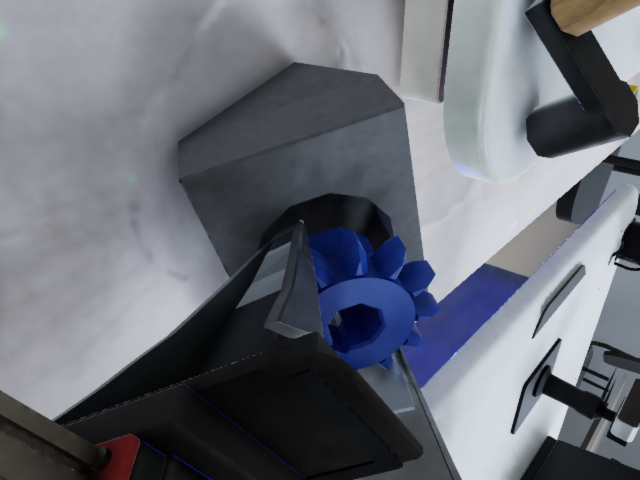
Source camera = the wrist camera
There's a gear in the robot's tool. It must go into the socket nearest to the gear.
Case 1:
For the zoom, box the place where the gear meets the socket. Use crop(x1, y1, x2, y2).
crop(200, 110, 470, 380)
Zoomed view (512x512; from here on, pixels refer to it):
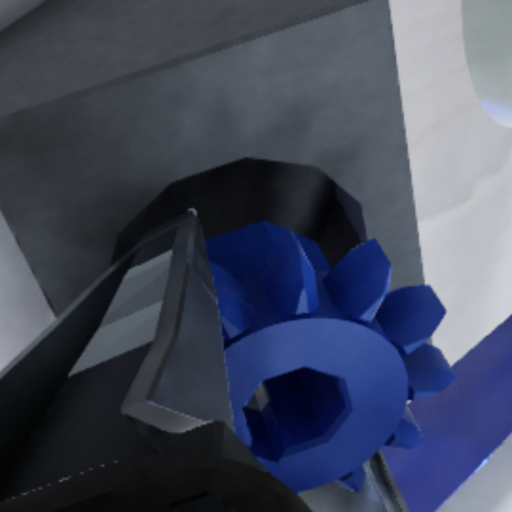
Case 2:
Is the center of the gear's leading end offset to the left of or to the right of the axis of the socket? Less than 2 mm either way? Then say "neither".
neither
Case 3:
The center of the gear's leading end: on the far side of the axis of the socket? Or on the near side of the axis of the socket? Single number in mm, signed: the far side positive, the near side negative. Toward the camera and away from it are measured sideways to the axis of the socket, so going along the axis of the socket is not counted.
+2.5
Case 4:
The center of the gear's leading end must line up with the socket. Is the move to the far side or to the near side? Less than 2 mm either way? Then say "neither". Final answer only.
near side
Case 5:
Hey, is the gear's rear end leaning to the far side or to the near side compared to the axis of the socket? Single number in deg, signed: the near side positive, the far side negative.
+5
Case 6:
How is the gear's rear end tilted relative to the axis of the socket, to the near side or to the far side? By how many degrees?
near side, 5°
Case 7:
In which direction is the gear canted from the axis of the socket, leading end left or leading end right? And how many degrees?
0°
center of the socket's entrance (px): (240, 274)
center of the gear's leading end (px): (249, 290)
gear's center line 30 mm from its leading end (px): (295, 412)
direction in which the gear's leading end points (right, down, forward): [-0.20, -0.54, 0.82]
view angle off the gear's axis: 38°
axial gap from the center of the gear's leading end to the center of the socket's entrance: 2.0 mm
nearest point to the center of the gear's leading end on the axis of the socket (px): (243, 281)
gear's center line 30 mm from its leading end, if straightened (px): (302, 424)
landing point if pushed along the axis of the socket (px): (246, 283)
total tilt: 5°
